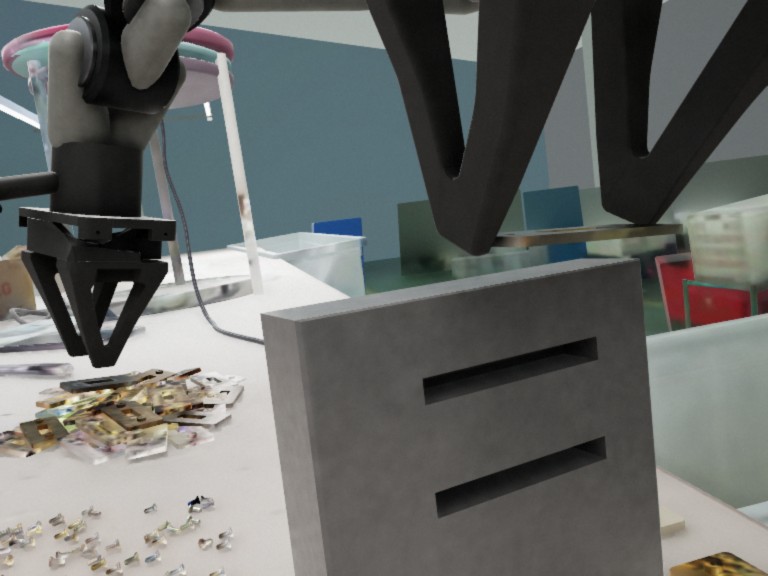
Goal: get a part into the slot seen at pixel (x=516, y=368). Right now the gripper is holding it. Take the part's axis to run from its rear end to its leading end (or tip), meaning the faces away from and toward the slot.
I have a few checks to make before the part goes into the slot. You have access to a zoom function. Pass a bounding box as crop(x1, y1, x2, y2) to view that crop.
crop(310, 50, 760, 500)
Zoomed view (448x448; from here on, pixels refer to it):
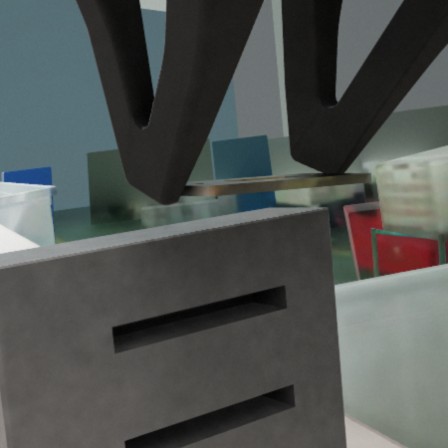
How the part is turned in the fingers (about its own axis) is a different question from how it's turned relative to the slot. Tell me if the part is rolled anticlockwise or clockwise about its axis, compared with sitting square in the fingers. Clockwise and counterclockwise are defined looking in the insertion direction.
Clockwise
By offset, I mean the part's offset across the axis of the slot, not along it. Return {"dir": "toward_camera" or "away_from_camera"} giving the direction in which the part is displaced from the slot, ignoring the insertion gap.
{"dir": "away_from_camera"}
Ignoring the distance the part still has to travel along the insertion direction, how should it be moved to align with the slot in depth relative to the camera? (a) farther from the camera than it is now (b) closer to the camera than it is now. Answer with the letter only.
b
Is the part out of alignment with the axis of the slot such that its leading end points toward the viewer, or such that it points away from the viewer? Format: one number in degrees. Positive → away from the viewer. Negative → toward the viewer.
-1.4
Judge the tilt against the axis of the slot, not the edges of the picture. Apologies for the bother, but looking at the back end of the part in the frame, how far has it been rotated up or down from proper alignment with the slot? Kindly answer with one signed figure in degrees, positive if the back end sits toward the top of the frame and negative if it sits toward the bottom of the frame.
-2.0°
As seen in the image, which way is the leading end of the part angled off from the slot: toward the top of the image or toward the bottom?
top
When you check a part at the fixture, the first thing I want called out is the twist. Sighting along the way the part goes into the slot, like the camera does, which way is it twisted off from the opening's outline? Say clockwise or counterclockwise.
clockwise
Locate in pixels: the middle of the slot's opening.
(205, 317)
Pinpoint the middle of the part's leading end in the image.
(228, 183)
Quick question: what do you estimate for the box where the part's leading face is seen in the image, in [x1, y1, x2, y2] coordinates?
[144, 173, 301, 194]
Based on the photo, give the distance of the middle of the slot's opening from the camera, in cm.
16.2 cm
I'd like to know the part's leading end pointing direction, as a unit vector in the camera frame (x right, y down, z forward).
[-0.49, -0.07, 0.87]
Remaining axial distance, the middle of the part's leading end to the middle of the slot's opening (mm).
3 mm
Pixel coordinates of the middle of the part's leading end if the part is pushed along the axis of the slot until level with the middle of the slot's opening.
(221, 183)
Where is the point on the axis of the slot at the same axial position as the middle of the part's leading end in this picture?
(213, 318)
